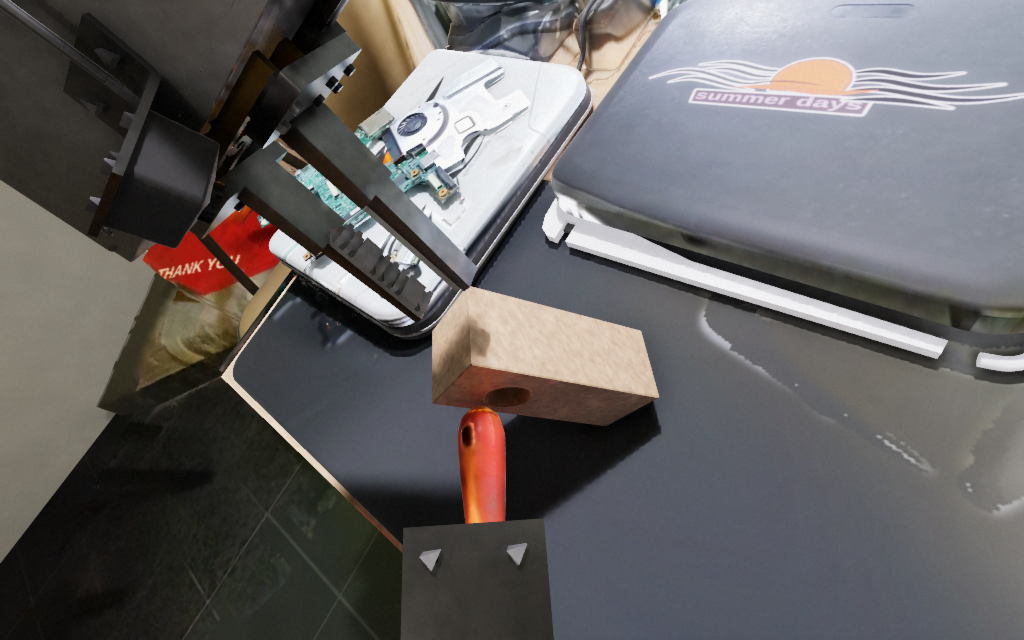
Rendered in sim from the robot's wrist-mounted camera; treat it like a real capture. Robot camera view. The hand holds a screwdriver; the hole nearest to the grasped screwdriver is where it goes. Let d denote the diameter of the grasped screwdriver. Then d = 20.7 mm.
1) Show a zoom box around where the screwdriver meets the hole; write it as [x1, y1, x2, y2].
[380, 360, 580, 560]
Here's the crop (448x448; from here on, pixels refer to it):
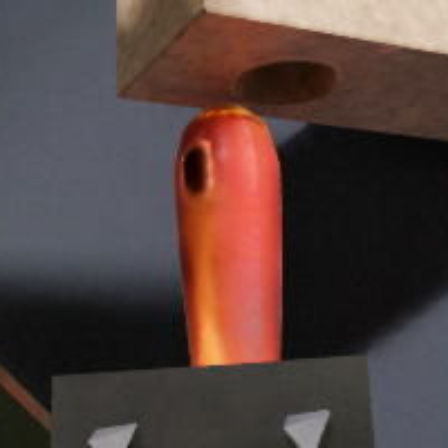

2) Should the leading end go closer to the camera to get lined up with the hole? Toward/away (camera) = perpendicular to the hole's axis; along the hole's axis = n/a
No

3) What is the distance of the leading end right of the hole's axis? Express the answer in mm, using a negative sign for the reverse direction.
-13.0

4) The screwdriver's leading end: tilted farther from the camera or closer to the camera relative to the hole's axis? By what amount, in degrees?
6° closer

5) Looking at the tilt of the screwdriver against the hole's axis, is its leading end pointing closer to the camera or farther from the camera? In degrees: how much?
6° closer
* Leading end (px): [223, 108]
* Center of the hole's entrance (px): [286, 83]
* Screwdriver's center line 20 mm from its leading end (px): [228, 210]
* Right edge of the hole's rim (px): [340, 79]
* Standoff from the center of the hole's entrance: 5.0 mm
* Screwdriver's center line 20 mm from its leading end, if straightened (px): [229, 207]
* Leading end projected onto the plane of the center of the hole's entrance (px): [222, 85]
